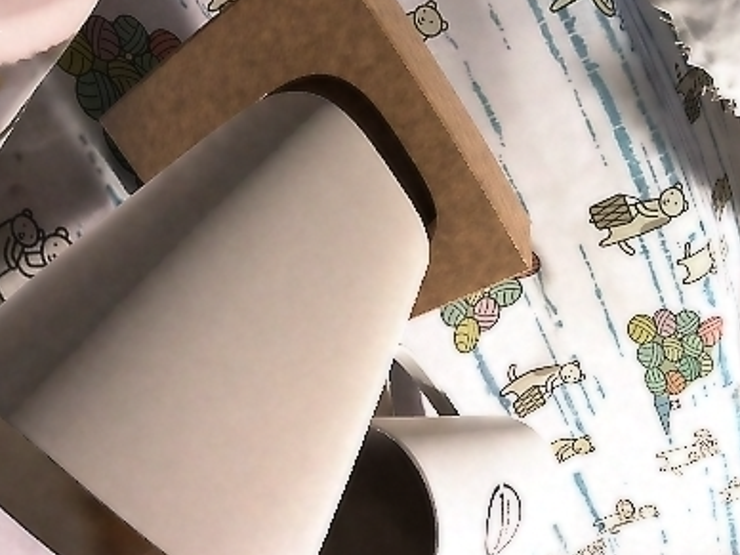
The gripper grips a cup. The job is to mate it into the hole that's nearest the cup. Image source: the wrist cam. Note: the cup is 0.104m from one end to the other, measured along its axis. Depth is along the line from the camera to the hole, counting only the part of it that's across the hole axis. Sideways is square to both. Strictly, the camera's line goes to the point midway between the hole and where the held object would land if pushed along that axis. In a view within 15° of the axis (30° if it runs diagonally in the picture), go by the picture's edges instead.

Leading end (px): x=299, y=213
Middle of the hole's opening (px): x=312, y=196
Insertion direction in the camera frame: [0.26, -0.44, 0.86]
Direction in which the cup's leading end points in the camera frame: [0.34, -0.52, 0.79]
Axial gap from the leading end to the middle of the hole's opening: 18 mm
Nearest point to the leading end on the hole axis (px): x=292, y=222
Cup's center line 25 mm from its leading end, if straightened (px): x=266, y=258
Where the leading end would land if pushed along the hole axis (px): x=318, y=188
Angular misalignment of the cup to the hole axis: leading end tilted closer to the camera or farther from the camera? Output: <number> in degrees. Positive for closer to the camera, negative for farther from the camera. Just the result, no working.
8
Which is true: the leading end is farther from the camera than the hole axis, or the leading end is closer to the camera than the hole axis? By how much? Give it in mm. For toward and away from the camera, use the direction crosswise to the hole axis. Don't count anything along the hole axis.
4 mm closer
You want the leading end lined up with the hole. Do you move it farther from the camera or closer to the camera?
Farther
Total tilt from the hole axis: 8 degrees
